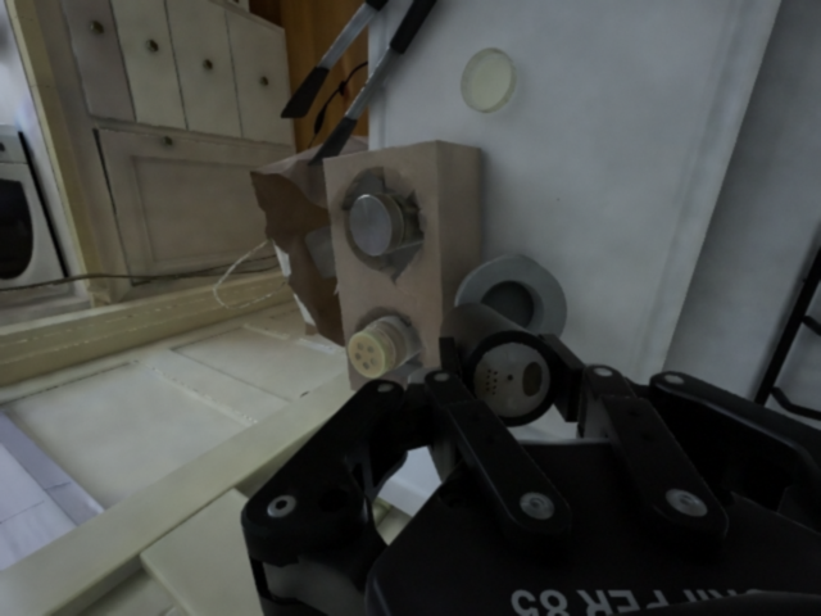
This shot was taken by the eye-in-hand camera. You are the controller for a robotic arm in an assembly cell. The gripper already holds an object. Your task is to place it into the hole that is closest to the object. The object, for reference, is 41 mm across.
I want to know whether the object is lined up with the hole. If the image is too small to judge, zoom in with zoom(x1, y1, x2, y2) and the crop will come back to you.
zoom(400, 230, 610, 440)
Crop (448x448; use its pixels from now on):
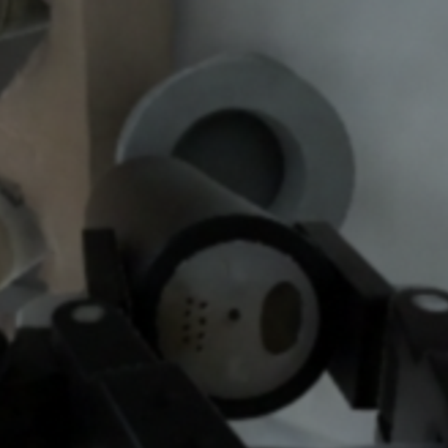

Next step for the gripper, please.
Swing the object's rear end 4° left, pivoting on its leading end. Move the object 26.1 mm right and 13.0 mm up in the image. Then guide it straight in.
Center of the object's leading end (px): x=152, y=223
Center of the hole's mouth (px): x=236, y=176
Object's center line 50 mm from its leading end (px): x=185, y=265
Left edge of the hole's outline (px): x=166, y=175
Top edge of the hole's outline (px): x=237, y=107
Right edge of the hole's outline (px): x=306, y=176
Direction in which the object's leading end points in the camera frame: [0.02, -0.12, 0.99]
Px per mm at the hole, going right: 3.3

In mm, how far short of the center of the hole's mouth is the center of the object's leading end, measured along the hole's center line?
Hard to tell from nearly end-on: roughly 6 to 32 mm. A look from the side would help.
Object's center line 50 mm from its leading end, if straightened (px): x=169, y=258
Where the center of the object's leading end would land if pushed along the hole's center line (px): x=149, y=216
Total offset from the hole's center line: 29.2 mm
